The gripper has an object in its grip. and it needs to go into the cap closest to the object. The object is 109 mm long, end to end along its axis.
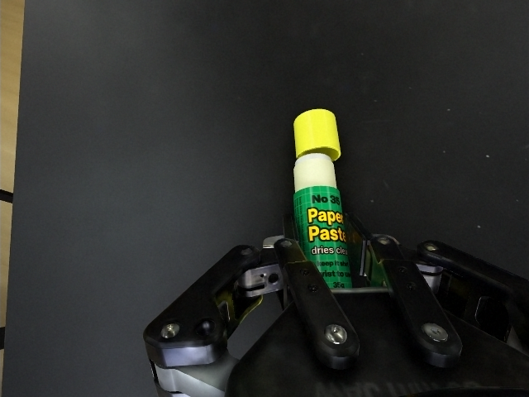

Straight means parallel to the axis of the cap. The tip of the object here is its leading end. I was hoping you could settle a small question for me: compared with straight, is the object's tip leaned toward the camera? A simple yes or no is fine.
No

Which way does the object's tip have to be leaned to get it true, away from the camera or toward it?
Toward

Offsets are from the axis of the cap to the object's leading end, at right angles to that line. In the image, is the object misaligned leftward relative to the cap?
Yes

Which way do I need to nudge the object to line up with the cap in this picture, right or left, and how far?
Right, 4 mm
